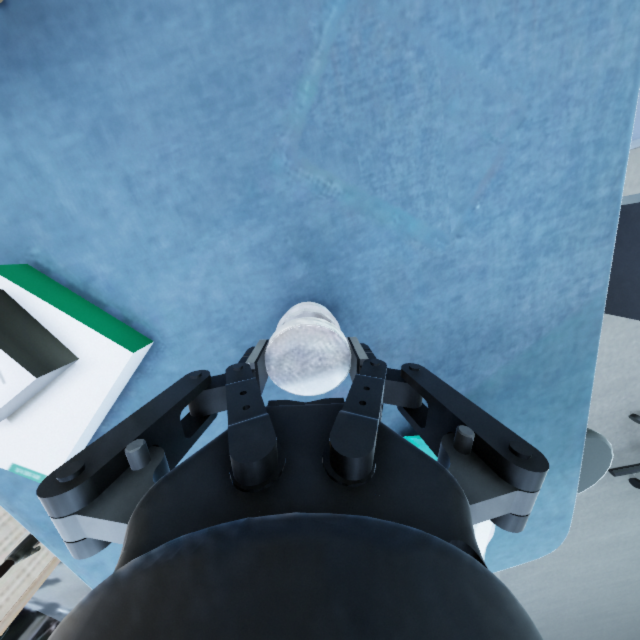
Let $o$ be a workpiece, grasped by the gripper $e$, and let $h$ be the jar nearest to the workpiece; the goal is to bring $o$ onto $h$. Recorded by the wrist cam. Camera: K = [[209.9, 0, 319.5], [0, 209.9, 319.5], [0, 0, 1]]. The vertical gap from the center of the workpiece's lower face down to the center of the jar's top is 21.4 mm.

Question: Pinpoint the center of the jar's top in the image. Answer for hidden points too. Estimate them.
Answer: (308, 341)

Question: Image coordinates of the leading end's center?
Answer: (308, 353)

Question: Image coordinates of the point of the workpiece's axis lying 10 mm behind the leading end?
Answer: (308, 362)

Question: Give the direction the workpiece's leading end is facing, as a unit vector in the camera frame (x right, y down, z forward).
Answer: [-0.04, -0.41, 0.91]

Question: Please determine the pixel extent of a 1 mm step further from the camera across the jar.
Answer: 1.2

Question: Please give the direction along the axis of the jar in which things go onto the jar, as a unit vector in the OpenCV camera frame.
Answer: [-0.04, -0.30, 0.95]

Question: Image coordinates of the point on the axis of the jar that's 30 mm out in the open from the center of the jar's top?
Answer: (308, 359)

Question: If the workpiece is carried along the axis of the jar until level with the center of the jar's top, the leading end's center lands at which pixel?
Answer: (308, 341)

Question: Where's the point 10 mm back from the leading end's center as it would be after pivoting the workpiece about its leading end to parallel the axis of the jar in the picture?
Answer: (308, 360)

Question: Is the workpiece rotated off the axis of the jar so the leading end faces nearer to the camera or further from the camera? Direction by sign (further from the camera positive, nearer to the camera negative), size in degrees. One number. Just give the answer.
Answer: -7

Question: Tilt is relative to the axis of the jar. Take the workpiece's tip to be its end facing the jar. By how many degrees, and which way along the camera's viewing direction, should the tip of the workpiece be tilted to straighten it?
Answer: 7° away from the camera
